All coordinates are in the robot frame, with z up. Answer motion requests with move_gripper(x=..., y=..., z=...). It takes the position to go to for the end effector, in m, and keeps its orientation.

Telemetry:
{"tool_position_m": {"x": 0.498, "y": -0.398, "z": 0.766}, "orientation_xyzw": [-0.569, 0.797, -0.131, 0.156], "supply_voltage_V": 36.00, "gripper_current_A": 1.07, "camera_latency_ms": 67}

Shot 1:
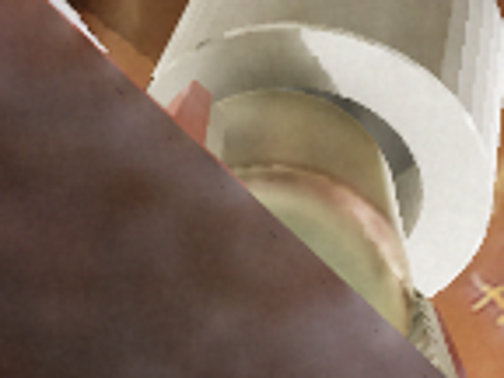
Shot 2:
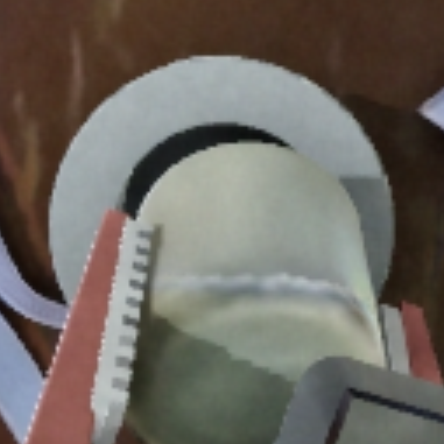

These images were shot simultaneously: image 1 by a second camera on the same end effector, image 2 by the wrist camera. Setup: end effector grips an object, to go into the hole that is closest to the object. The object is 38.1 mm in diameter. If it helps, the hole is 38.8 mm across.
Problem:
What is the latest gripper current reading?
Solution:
1.07 A
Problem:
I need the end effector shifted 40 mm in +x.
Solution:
move_gripper(x=0.538, y=-0.398, z=0.766)
